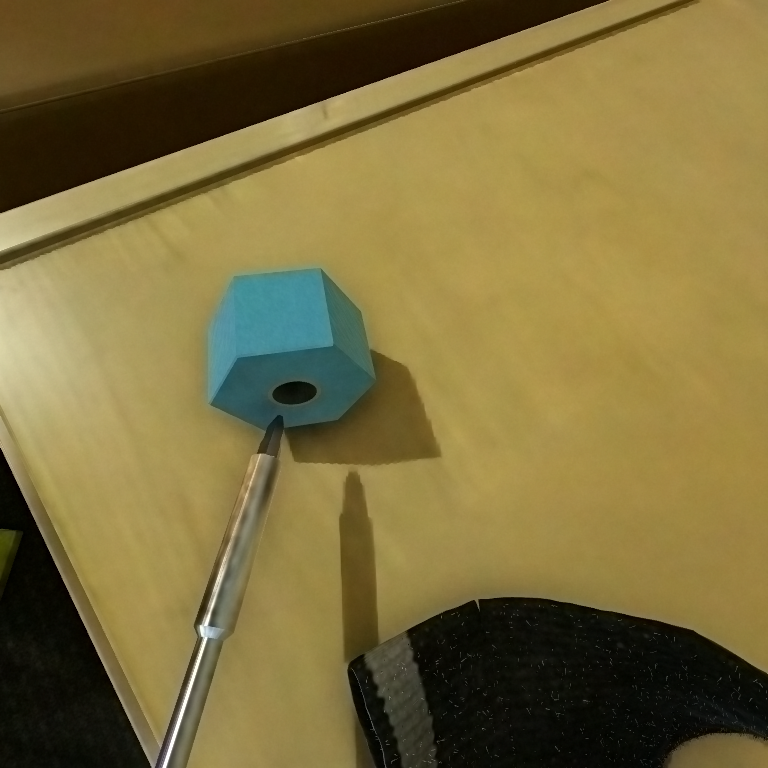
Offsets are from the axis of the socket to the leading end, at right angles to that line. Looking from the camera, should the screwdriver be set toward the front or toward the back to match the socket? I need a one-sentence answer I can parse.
It should be set toward the front.
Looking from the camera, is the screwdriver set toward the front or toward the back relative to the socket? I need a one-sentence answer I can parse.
It is set toward the back.
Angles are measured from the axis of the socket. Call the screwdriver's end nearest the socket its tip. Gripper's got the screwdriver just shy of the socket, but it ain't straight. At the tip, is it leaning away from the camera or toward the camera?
Away
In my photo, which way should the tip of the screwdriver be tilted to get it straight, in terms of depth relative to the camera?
Toward the camera
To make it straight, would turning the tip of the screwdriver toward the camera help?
Yes
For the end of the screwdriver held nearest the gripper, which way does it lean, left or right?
left
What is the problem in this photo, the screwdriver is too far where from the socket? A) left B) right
A
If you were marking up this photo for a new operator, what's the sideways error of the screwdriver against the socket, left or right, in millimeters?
Left, 5 mm
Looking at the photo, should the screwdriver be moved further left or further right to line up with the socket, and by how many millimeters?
Further right, 5 mm
